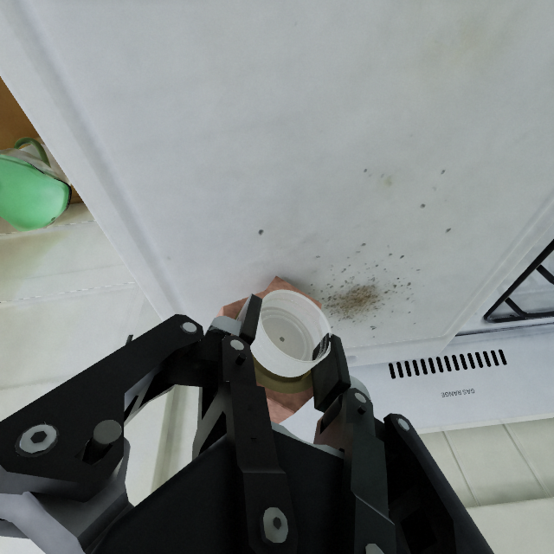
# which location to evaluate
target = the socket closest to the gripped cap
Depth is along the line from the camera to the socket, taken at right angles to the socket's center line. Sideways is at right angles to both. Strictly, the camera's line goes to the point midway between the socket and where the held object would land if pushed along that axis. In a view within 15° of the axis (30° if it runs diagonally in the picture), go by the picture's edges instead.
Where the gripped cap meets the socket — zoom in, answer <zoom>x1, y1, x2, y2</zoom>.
<zoom>170, 270, 320, 420</zoom>
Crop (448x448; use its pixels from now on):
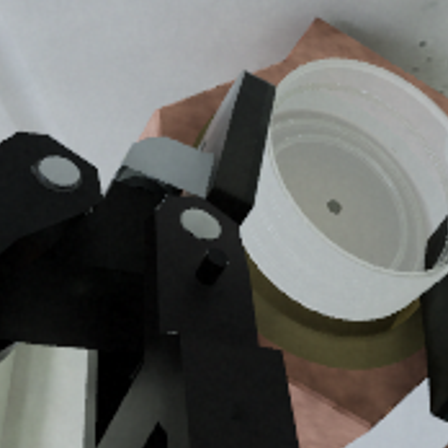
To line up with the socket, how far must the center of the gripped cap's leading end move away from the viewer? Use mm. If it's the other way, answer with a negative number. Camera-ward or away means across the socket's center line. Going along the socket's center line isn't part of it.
2.3
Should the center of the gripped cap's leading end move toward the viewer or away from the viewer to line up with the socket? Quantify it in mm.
2.3 mm away
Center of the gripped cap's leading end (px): (332, 209)
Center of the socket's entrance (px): (329, 212)
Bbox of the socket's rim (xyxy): [213, 109, 434, 337]
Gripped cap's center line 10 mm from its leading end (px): (357, 182)
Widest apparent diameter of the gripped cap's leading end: 235 px
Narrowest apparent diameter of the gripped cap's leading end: 176 px
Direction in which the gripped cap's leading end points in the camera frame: [-0.45, 0.63, 0.63]
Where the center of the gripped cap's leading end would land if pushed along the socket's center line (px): (322, 219)
